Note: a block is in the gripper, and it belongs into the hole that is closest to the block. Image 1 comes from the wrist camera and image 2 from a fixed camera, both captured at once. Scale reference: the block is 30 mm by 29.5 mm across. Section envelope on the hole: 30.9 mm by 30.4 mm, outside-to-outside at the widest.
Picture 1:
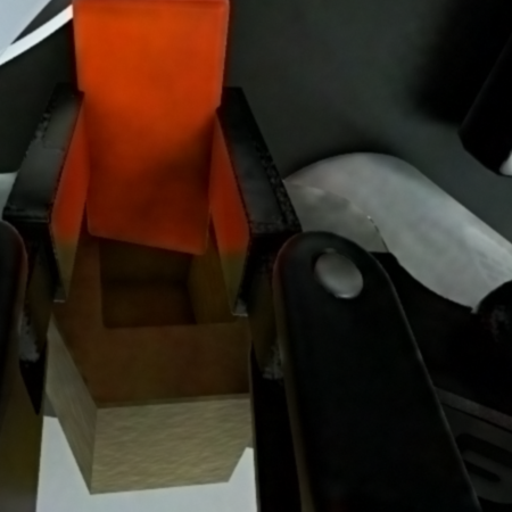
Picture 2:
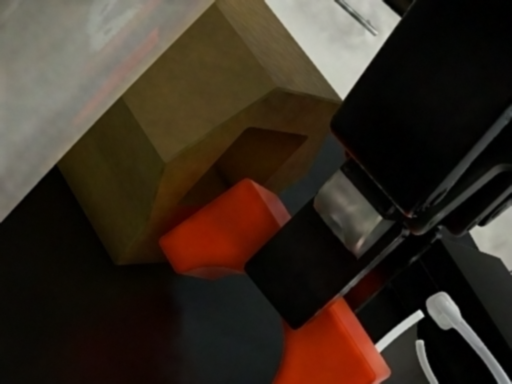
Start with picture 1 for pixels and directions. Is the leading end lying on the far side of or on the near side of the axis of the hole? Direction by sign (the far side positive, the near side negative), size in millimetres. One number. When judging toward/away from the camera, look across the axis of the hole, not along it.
+14.0
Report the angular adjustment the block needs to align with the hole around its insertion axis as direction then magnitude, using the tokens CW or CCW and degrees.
CCW 18.9
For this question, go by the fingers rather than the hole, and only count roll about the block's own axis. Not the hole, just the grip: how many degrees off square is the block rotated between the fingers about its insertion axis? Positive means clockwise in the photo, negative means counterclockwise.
10.0°
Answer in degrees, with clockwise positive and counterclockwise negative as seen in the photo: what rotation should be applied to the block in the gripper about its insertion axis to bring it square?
-10.0°
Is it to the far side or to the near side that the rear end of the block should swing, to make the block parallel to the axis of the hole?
near side
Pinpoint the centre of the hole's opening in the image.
(159,261)
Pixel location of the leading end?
(154,205)
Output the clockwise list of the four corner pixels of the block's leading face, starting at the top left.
(116,165), (209,178), (205,259), (87,236)
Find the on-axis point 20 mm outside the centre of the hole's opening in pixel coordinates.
(170,203)
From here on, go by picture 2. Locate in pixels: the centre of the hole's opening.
(244,169)
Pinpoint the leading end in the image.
(218,215)
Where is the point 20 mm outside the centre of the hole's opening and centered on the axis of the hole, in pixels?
(283,226)
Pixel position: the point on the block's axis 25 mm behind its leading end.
(265,290)
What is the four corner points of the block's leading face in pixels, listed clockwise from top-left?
(155,240), (246,175), (276,192), (194,250)
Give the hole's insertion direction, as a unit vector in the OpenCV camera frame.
[-0.52, -0.76, 0.39]
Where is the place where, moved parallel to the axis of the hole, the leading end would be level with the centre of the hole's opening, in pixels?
(211,203)
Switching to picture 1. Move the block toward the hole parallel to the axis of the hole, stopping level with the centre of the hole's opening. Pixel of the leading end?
(152,215)
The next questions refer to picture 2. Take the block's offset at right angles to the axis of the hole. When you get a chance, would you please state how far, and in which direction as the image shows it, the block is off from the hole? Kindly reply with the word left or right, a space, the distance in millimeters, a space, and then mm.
left 13.0 mm
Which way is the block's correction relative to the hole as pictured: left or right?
Right
